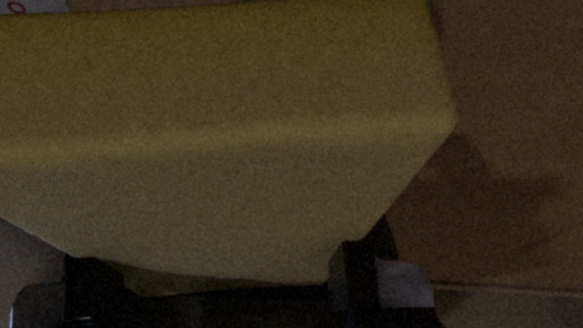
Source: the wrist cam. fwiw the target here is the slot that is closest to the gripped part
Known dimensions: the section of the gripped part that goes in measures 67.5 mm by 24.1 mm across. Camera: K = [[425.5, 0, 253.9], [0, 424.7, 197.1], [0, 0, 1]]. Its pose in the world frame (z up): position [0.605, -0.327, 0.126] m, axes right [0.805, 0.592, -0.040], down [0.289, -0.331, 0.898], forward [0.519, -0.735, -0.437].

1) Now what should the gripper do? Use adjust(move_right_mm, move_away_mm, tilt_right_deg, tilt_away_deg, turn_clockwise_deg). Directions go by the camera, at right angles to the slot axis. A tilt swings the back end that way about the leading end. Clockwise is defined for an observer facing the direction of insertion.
adjust(3.0, 0.1, 1, 5, 6)
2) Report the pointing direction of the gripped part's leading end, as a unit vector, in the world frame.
[0.60, -0.80, -0.08]
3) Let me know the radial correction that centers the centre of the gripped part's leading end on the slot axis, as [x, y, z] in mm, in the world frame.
[2.3, 1.7, -0.7]
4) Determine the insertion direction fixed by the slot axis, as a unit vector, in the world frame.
[0.60, -0.80, 0.00]
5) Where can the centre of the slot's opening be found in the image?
x=238, y=260
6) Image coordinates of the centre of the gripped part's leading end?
x=230, y=260
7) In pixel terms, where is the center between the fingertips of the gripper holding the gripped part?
x=218, y=151
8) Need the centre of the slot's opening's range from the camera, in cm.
16.2 cm
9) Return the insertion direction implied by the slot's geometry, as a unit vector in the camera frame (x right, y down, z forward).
[0.01, 0.44, 0.90]
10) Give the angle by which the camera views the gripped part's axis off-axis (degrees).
13
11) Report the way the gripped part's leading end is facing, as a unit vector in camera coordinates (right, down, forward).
[0.01, 0.36, 0.93]
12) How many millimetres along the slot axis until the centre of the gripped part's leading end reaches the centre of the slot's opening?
1.8 mm
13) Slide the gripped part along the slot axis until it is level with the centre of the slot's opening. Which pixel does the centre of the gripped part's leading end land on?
x=230, y=261
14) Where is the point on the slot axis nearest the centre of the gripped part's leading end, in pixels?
x=238, y=258
